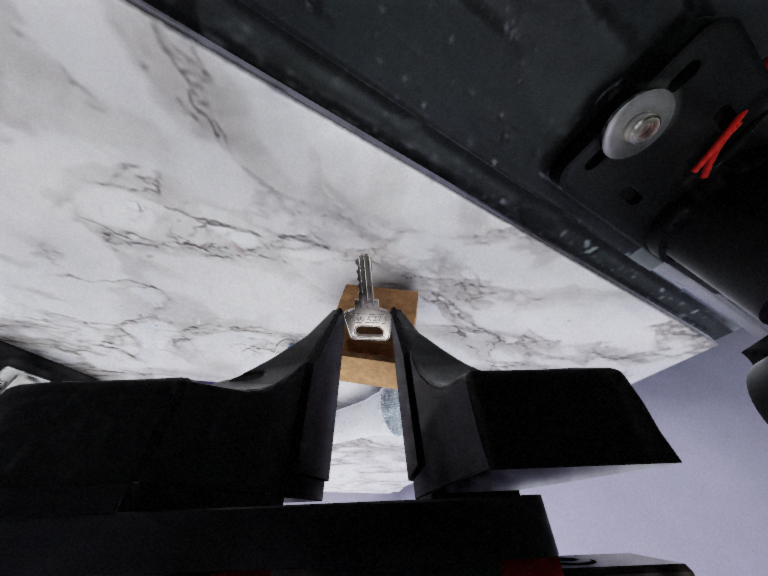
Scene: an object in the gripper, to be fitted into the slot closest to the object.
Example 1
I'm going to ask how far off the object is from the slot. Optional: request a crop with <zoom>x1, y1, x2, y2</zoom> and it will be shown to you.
<zoom>280, 230, 460, 410</zoom>
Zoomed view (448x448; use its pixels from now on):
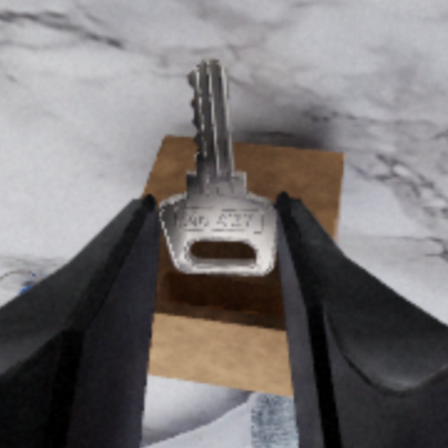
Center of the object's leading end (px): (224, 272)
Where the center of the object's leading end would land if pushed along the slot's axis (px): (226, 292)

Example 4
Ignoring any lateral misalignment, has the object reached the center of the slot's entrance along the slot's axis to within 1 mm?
No

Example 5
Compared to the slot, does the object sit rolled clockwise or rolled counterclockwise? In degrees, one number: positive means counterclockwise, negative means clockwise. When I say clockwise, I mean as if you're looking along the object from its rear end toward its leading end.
5

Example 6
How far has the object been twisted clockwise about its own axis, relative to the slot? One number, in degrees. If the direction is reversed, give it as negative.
-5

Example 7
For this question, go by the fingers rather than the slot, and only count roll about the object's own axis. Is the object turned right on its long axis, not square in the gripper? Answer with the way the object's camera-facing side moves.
No
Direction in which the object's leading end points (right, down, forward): [0.04, 0.85, 0.53]
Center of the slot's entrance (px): (226, 294)
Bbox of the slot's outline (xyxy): [155, 271, 296, 318]

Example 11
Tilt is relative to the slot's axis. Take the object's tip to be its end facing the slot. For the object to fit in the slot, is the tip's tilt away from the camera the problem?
No

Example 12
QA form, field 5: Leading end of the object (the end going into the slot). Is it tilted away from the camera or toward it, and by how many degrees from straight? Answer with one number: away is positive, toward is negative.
-12°

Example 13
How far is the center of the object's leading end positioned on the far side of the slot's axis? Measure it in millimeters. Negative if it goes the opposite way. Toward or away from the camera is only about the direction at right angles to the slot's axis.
1
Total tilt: 12°
